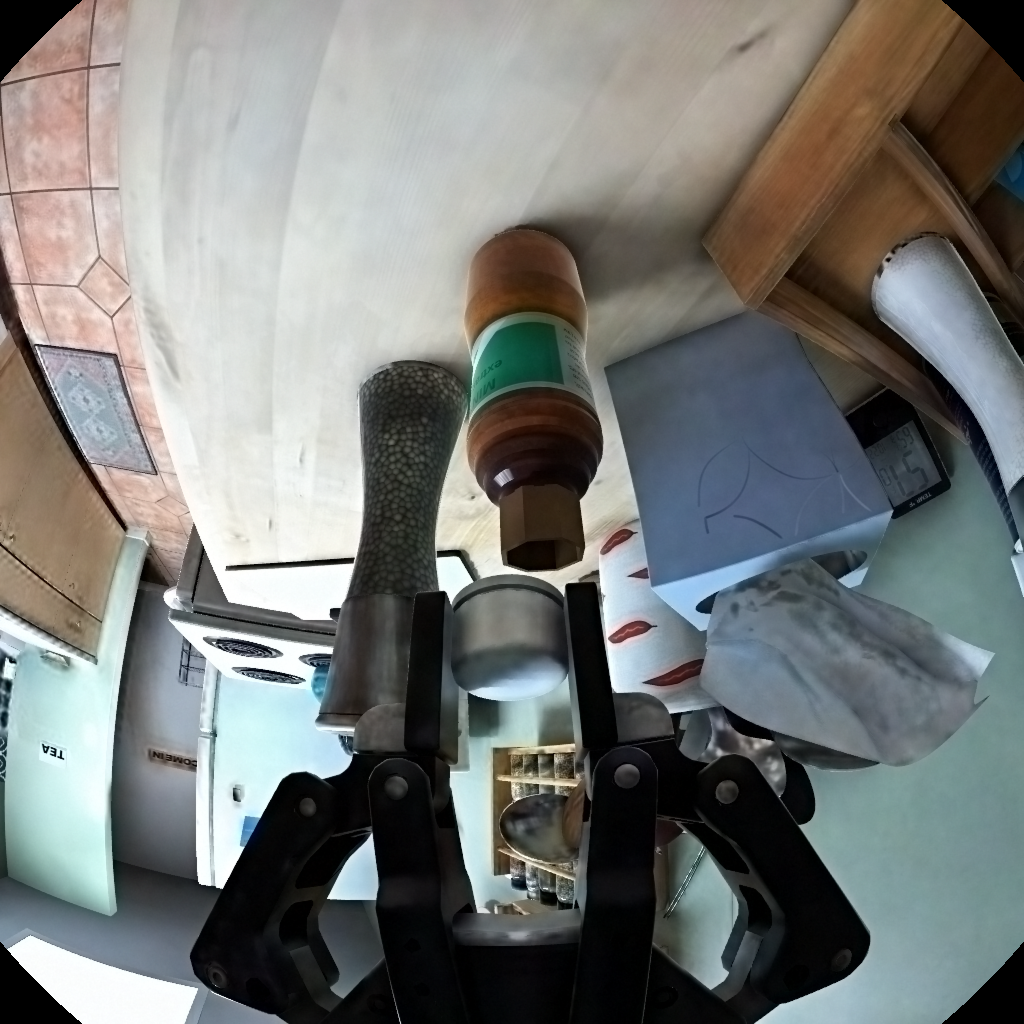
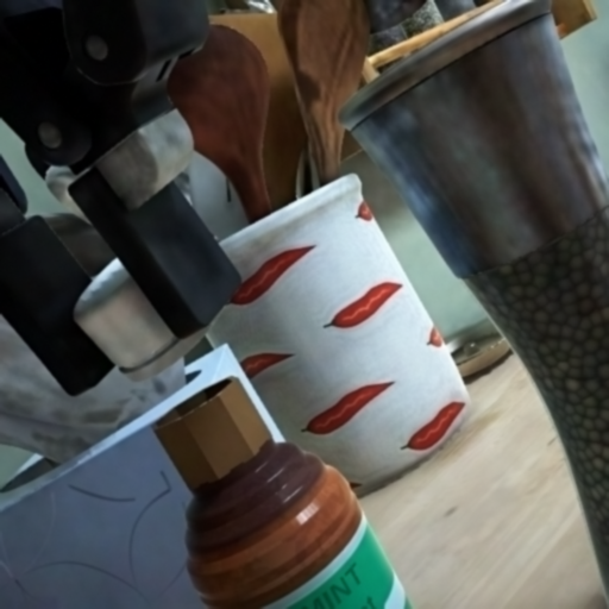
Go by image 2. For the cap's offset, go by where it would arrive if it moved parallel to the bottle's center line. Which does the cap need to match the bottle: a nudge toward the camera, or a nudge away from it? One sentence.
It needs a nudge away from the camera.
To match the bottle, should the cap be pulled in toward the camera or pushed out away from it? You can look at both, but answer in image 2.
Pushed out
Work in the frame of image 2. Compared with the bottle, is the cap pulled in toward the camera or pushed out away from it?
Pulled in
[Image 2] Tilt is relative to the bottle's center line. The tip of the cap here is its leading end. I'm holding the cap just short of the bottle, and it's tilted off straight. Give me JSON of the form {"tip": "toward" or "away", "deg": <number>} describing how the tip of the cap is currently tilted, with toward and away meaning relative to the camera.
{"tip": "away", "deg": 15}
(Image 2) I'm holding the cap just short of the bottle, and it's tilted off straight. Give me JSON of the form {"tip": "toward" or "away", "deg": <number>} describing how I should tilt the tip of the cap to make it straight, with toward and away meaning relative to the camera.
{"tip": "toward", "deg": 15}
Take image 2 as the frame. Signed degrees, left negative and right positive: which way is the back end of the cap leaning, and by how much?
-13°
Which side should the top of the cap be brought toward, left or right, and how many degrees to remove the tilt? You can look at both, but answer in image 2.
Right, 13°
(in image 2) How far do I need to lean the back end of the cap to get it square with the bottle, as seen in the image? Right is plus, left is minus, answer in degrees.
13°
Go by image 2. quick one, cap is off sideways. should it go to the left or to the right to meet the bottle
to the left
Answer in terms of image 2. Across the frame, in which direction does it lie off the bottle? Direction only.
right
